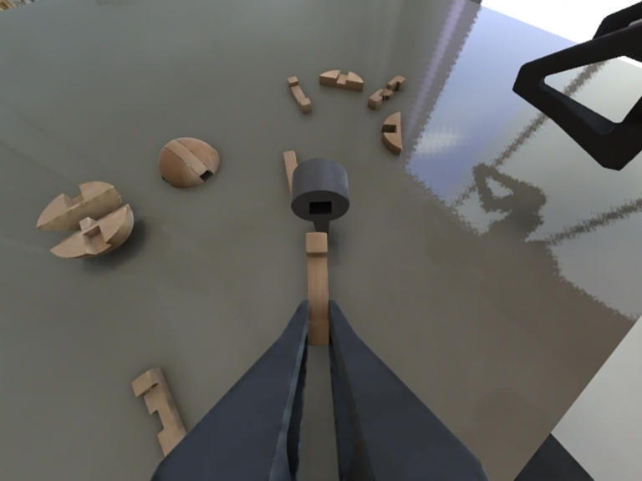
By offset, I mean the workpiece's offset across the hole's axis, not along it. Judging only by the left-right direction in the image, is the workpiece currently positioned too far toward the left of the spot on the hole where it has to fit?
Yes

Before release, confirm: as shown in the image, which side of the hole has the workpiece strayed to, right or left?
Left

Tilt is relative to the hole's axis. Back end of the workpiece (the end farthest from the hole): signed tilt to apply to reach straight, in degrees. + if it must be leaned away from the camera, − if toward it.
-14°

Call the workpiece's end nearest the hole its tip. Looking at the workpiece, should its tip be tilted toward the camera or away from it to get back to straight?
away

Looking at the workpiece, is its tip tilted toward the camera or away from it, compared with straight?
toward
